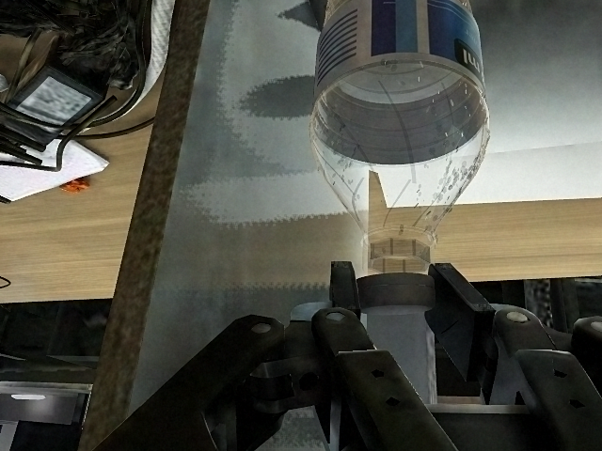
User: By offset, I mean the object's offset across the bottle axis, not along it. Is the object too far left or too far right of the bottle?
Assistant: left

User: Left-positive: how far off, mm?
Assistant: 1.9 mm

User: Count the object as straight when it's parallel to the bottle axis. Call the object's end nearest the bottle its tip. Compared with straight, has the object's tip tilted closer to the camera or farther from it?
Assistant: Closer to the camera.

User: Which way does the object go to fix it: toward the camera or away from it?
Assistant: Away from the camera, 2.2 mm.

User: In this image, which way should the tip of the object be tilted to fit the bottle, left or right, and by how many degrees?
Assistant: Right, 3.5 degrees
